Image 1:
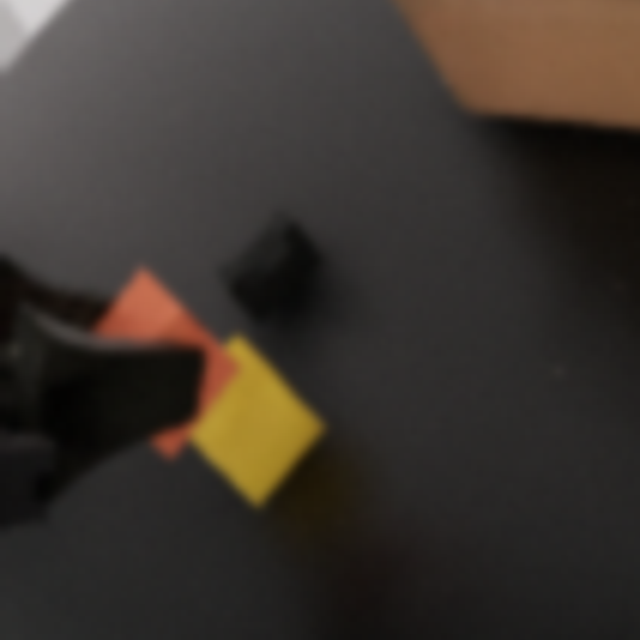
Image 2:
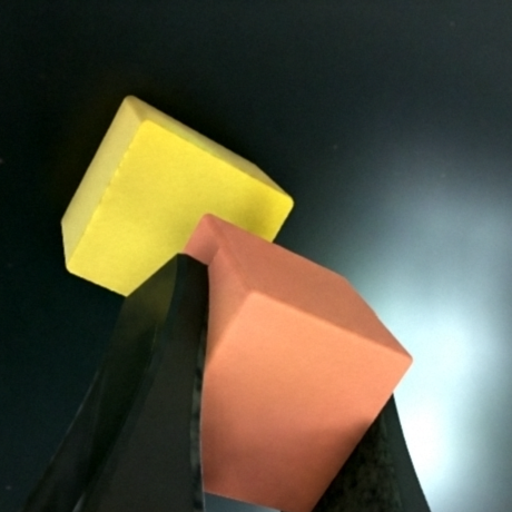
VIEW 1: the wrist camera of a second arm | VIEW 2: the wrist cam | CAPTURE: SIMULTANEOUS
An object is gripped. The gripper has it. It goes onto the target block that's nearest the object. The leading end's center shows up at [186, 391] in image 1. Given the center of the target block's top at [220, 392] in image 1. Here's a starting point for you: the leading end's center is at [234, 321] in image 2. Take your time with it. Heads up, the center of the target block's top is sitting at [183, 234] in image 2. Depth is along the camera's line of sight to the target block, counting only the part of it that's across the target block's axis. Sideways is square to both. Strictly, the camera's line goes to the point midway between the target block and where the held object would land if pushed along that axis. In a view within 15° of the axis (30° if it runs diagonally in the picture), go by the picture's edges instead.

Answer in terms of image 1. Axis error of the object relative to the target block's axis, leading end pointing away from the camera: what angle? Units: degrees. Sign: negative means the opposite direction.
5

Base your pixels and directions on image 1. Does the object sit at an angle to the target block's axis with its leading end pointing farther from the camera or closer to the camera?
Farther

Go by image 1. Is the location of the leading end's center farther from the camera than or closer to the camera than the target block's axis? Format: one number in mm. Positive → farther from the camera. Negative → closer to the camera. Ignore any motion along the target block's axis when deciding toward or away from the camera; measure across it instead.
-12

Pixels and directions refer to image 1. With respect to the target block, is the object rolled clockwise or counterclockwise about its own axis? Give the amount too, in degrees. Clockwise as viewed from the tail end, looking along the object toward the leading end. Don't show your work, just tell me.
Counterclockwise, 1 degree

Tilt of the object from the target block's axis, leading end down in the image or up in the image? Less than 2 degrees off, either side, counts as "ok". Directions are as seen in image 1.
Up

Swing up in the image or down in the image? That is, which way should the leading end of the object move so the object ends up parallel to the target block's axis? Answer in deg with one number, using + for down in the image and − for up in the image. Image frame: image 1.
3
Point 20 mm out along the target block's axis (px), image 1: [186, 354]
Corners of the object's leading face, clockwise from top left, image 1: [201, 327], [242, 367], [172, 459], [134, 415]
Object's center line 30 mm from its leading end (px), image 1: [131, 340]
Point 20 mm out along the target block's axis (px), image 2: [201, 267]
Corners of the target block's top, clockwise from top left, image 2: [144, 114], [297, 200], [217, 337], [62, 270]
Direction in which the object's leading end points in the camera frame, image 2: [-0.35, -0.47, 0.81]
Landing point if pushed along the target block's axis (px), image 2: [215, 288]
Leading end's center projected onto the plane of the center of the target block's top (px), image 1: [217, 423]

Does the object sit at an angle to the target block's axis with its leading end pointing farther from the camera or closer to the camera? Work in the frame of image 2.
Closer

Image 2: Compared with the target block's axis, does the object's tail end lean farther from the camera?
Yes
